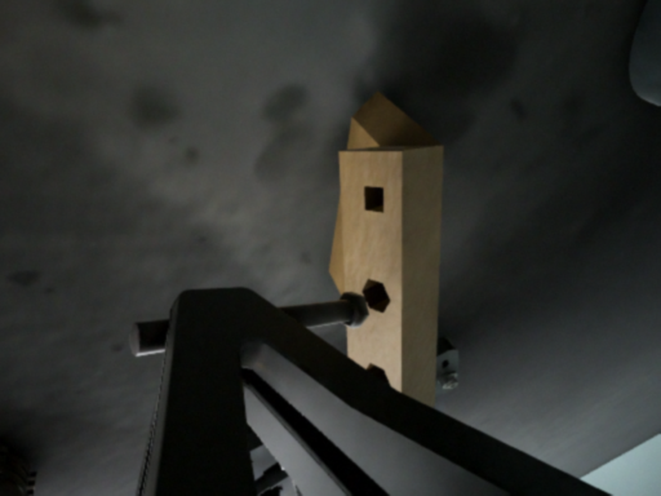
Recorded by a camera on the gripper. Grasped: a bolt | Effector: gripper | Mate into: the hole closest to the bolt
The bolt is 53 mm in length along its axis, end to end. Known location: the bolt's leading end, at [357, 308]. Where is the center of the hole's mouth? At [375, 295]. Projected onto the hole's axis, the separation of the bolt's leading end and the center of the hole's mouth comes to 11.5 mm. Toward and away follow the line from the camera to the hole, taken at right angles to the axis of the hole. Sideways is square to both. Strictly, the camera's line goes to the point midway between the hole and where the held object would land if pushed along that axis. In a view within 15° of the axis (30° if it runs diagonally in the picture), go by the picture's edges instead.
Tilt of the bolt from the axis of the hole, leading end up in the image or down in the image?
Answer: Down

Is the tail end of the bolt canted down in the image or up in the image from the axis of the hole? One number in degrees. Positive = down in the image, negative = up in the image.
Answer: -13.2

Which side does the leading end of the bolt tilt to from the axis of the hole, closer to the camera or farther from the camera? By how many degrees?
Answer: 6.7° farther

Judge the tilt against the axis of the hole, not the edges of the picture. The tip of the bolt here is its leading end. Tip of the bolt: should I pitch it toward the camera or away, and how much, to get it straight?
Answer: Toward, 6.7°

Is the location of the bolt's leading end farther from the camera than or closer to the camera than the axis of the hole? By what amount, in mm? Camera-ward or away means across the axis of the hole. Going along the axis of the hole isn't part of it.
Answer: 4 mm closer

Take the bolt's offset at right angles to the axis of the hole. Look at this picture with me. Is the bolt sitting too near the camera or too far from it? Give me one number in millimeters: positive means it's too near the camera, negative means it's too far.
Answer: +4 mm
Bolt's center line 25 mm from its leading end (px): [277, 319]
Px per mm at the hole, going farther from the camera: 2.4
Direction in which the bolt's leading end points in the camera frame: [0.74, 0.02, 0.68]
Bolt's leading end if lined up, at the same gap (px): [347, 309]
